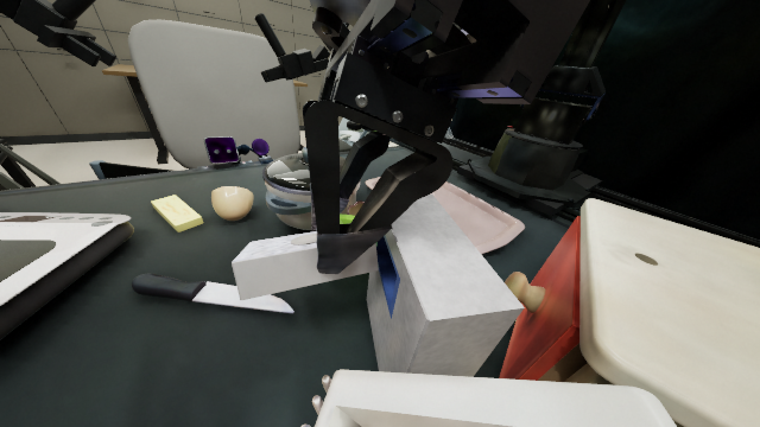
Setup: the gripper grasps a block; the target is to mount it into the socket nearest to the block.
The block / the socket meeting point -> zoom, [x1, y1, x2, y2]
[200, 170, 410, 380]
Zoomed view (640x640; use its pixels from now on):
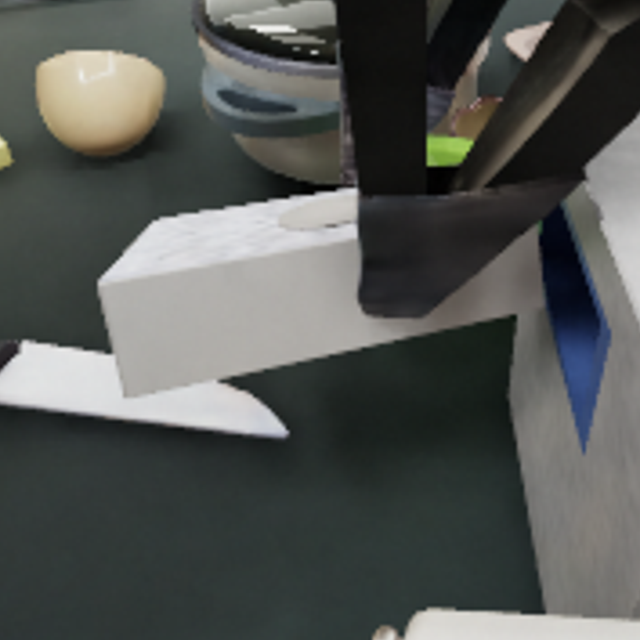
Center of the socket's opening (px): (563, 285)
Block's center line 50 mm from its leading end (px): (265, 276)
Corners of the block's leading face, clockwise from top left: (494, 165), (536, 205), (547, 308), (504, 247)
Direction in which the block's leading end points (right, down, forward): [0.95, -0.14, 0.27]
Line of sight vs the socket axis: 76.7 degrees
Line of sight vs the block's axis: 78.5 degrees
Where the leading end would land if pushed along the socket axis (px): (546, 227)
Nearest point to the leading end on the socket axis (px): (531, 287)
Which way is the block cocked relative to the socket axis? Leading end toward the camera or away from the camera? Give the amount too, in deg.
Away, 1.4 degrees
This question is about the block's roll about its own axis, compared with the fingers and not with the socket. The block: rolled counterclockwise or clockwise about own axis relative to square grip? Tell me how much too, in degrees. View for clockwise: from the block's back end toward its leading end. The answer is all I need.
Counterclockwise, 17.1 degrees
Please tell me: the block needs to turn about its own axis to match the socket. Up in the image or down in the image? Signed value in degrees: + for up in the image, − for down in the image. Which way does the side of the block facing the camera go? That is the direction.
-23.7
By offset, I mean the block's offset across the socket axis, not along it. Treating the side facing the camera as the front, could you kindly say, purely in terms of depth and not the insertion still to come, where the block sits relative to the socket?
Behind it
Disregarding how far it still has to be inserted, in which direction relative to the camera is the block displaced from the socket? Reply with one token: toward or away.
away
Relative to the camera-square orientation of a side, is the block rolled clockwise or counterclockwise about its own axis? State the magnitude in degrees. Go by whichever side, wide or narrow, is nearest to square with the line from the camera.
Clockwise, 19.2 degrees
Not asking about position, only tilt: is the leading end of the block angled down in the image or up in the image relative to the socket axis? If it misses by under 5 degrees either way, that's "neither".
Up
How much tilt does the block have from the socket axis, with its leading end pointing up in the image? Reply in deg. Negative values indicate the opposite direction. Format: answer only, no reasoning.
7.4
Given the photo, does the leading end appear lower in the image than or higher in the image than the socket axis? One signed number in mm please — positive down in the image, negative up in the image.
-11.7
